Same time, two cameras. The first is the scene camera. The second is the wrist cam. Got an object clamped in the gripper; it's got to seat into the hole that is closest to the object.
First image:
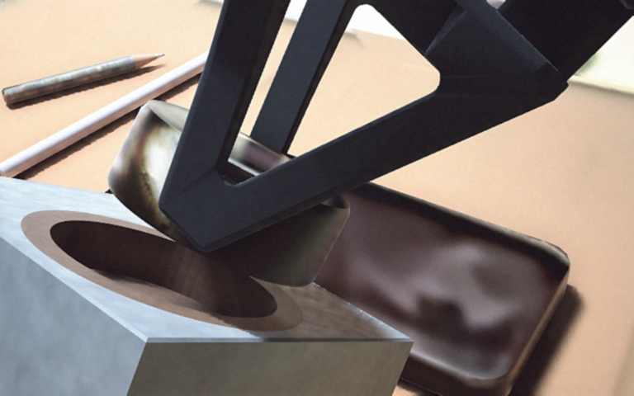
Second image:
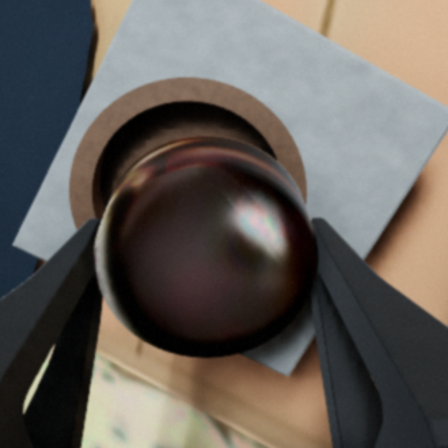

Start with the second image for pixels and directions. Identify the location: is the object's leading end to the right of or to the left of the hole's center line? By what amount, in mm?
Right, 5.7 mm
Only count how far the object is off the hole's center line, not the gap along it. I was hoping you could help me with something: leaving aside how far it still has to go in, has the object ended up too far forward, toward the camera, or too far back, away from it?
back
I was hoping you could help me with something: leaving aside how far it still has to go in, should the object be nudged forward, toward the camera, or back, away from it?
forward
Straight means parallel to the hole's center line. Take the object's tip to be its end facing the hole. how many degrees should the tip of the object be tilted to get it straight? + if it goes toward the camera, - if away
-7°
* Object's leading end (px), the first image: (211, 228)
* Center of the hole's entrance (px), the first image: (166, 266)
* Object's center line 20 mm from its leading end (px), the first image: (250, 153)
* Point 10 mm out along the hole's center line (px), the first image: (181, 226)
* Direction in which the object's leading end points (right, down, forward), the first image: [-0.47, 0.87, 0.15]
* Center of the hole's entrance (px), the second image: (188, 196)
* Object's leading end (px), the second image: (206, 229)
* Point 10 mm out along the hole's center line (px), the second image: (187, 207)
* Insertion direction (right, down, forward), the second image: [-0.01, -0.25, 0.97]
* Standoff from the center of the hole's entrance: 11.3 mm
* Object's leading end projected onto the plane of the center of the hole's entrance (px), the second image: (207, 215)
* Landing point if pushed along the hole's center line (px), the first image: (195, 272)
